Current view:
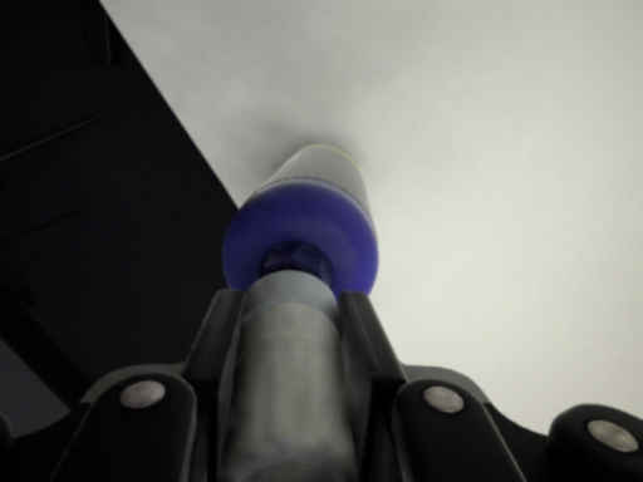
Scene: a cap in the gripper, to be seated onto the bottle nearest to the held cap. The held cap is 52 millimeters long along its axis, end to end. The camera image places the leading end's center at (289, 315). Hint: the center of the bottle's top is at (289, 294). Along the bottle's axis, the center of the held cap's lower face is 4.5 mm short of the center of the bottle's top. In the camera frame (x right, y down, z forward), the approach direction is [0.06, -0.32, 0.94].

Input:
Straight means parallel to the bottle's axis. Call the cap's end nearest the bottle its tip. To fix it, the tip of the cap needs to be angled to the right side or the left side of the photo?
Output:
It needs to be angled to the right side.
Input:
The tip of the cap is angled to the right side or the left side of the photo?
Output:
It is angled to the left side.
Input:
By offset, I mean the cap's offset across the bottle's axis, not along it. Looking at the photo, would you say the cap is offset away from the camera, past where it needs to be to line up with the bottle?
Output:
Yes
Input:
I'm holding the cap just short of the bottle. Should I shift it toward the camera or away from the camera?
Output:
I should shift it toward the camera.
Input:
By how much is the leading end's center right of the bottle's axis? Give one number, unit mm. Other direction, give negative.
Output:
1.3
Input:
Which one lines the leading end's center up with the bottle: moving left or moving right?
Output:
Left
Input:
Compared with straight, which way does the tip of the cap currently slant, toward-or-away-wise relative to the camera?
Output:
Away from the camera
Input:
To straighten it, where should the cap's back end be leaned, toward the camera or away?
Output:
It should be leaned away from the camera.
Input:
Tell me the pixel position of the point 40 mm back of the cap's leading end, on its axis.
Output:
(289, 439)
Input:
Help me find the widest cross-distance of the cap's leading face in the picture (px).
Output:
100 px
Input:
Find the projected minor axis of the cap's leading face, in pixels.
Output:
89 px
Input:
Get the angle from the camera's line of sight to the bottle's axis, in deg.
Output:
28 deg
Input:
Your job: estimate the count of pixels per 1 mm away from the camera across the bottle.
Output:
3.5
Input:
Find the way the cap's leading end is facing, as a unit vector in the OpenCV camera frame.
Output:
[-0.08, -0.31, 0.95]
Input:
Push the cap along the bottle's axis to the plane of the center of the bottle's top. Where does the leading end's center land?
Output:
(291, 307)
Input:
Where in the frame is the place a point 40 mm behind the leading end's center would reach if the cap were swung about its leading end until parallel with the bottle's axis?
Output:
(253, 443)
